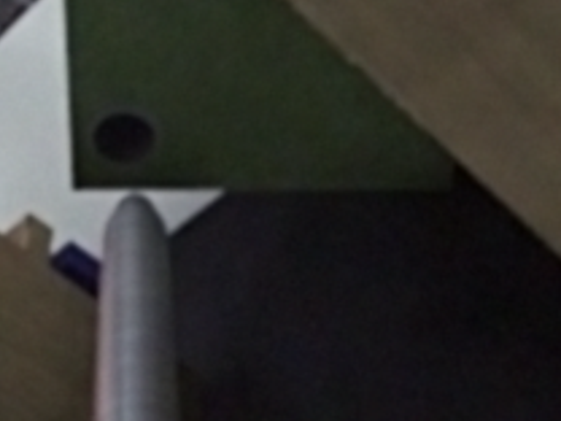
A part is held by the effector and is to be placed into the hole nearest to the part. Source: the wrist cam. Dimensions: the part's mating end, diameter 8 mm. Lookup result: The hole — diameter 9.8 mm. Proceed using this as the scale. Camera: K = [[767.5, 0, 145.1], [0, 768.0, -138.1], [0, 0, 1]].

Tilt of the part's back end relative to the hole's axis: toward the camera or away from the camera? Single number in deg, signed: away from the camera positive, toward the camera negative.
-9
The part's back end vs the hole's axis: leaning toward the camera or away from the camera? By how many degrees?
Toward, 9 deg
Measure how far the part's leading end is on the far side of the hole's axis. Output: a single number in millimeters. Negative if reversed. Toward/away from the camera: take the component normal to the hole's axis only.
-6
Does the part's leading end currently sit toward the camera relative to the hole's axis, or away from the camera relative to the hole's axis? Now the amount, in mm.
Toward, 6 mm
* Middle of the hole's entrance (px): x=123, y=138
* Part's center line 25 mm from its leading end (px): x=136, y=371
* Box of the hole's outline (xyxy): [92, 112, 154, 163]
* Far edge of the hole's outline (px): x=123, y=163
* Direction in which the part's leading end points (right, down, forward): [-0.02, -0.21, 0.98]
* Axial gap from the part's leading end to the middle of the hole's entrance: 20 mm
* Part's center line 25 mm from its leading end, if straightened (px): x=133, y=401
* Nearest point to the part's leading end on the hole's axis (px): x=120, y=243
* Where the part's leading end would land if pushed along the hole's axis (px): x=135, y=107
